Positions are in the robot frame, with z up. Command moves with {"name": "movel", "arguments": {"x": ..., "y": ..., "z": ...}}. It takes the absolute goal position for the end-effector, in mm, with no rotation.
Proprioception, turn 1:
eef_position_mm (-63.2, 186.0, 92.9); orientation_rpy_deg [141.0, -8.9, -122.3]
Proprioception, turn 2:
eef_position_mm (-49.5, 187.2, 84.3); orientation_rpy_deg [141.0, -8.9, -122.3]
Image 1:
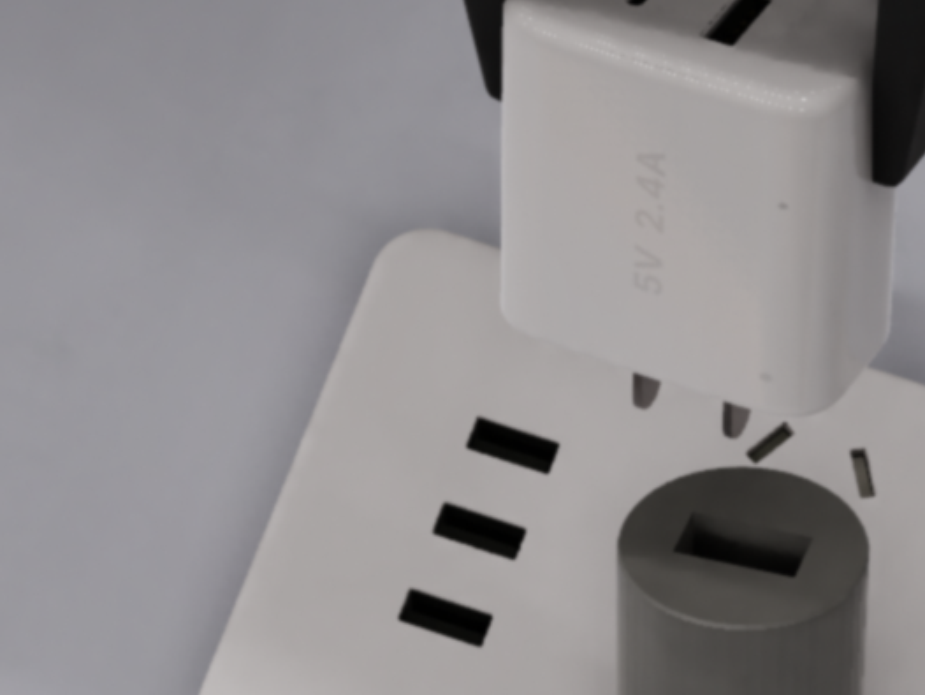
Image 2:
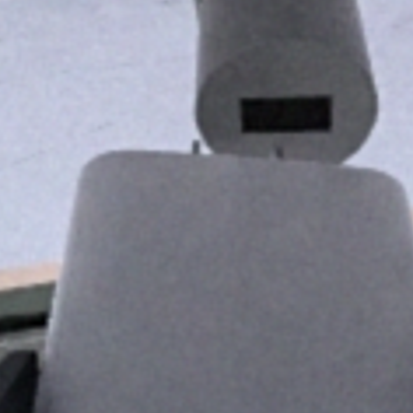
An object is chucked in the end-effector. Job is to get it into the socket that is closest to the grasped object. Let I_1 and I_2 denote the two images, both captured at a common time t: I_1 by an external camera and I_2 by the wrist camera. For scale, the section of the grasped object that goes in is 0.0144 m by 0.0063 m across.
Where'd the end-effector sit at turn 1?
(-63.2, 186.0, 92.9)
